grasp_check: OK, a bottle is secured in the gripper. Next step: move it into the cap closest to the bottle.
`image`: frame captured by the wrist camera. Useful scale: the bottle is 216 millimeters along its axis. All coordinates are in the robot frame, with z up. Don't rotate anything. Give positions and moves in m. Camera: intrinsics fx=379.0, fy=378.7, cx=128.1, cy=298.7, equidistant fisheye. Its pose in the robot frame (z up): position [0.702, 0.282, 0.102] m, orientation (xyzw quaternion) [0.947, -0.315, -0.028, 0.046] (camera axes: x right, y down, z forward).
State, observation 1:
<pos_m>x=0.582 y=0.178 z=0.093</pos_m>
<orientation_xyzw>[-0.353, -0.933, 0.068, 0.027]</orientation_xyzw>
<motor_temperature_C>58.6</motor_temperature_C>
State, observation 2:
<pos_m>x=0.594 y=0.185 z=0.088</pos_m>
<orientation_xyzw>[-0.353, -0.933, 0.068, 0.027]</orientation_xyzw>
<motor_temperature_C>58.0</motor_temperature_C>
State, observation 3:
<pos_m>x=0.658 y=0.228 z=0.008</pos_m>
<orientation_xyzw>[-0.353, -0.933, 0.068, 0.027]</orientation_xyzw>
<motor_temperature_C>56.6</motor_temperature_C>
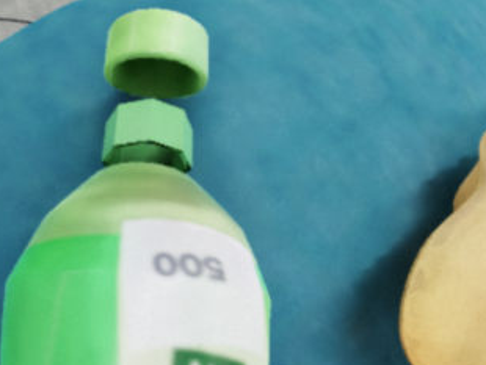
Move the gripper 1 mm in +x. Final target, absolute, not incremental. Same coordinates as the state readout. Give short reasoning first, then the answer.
Now at x=0.658 y=0.228 z=0.008
Move by x=0.001 y=0.000 z=0.000
x: 0.658 + 0.001 = 0.659
y: 0.228 + 0.000 = 0.228
z: 0.008 + 0.000 = 0.008
So: x=0.659 y=0.228 z=0.008
